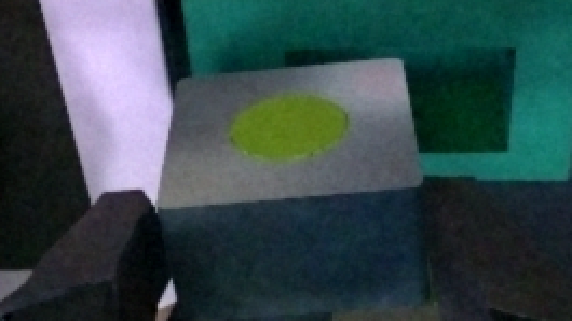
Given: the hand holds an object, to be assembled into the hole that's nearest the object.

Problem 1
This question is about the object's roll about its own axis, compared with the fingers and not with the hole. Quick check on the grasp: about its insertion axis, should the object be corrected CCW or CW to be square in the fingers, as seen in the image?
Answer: CW
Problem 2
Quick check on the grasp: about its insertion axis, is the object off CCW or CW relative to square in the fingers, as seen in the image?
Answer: CCW
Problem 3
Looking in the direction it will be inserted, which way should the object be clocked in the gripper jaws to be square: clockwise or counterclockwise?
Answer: Clockwise
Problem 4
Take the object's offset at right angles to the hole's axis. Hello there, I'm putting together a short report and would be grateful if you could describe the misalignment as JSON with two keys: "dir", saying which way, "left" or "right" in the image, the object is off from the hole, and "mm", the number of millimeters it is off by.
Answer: {"dir": "left", "mm": 17.7}
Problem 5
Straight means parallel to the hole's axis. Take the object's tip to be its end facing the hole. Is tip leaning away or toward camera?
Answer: away
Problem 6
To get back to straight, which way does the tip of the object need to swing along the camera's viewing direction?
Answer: Toward the camera
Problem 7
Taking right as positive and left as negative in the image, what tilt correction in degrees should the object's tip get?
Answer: 4°
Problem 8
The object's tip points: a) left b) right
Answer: a
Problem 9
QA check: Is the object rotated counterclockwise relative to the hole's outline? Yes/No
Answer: Yes
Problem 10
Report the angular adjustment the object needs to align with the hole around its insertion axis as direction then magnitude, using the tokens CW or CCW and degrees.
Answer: CW 3
